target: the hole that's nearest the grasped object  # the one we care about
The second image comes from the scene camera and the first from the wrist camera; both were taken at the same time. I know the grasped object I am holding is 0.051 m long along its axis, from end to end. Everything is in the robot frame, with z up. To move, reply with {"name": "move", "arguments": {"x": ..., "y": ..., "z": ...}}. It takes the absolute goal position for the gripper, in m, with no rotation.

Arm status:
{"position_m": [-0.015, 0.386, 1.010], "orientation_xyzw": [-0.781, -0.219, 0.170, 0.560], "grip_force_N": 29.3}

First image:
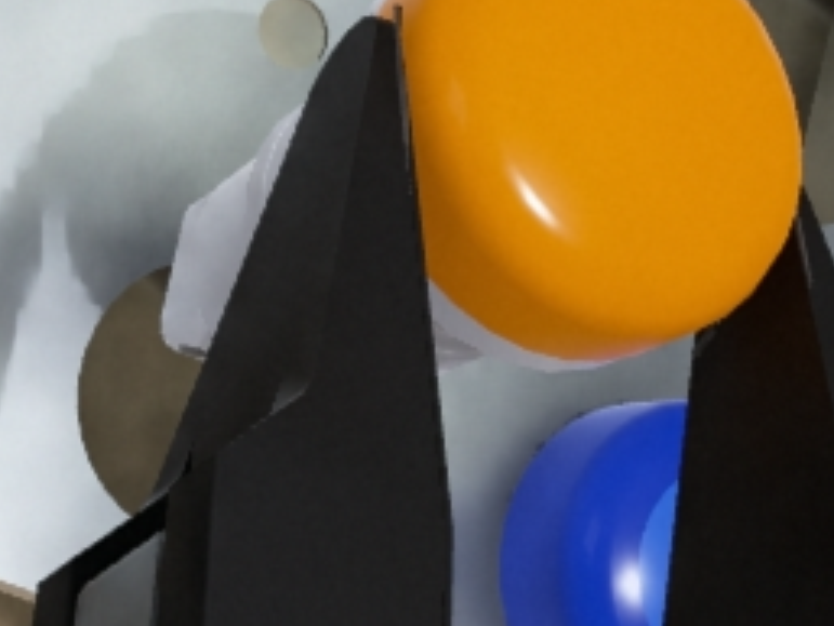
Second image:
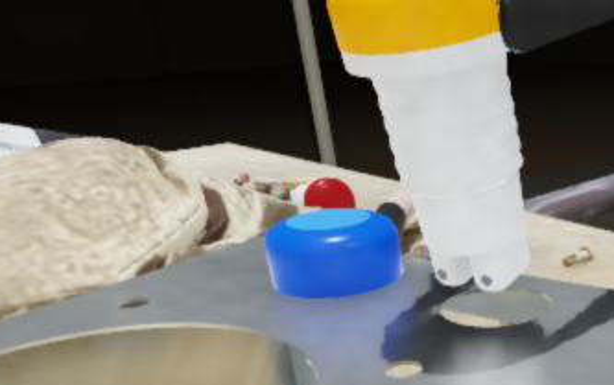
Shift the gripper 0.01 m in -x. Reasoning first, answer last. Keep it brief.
Now at [-0.015, 0.386, 1.010]
Move by [-0.010, 0.000, 0.000]
x: -0.015 - 0.010 = -0.025
y: 0.386 + 0.000 = 0.386
z: 1.010 + 0.000 = 1.010
Answer: {"name": "move", "arguments": {"x": -0.025, "y": 0.386, "z": 1.010}}
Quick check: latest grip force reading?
29.3 N
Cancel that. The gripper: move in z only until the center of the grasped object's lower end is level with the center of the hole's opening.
{"name": "move", "arguments": {"x": -0.015, "y": 0.386, "z": 1.002}}
